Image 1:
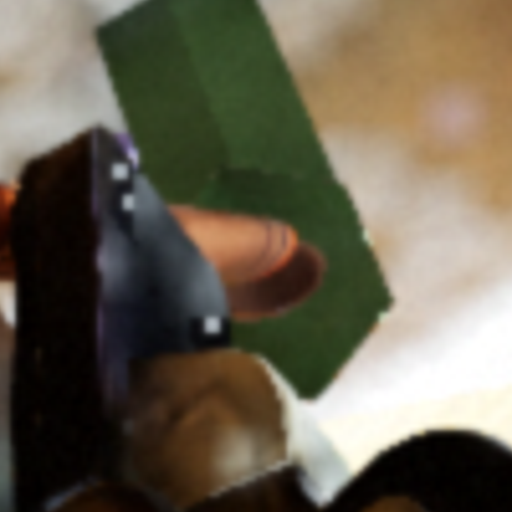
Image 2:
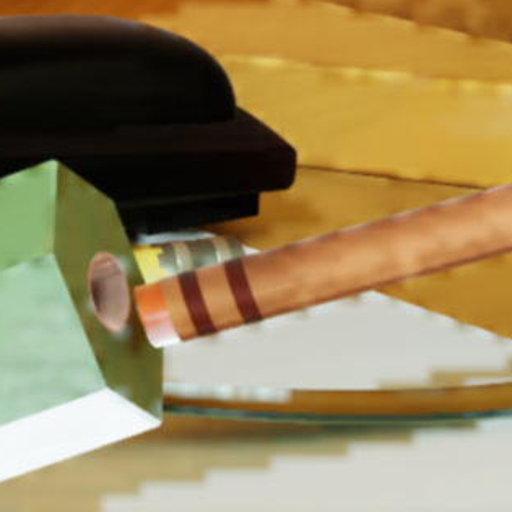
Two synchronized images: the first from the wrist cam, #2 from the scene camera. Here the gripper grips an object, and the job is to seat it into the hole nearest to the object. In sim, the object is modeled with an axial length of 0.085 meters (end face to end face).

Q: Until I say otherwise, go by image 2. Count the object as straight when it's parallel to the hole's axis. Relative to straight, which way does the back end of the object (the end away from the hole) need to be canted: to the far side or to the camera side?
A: Camera side
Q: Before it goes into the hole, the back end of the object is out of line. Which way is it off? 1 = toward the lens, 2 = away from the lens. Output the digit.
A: 2
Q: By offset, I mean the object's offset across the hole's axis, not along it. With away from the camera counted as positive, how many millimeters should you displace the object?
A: -0.9 mm
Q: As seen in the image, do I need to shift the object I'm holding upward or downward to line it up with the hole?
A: upward
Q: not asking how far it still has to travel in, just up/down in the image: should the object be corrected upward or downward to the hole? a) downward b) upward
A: b
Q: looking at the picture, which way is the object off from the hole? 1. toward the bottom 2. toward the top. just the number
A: 1
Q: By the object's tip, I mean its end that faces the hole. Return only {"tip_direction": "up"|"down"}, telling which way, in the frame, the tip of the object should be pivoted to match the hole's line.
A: {"tip_direction": "down"}
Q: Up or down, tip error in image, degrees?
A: Up 4°
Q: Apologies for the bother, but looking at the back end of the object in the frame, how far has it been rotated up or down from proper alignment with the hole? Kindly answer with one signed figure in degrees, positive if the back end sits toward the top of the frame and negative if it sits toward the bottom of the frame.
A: -4°
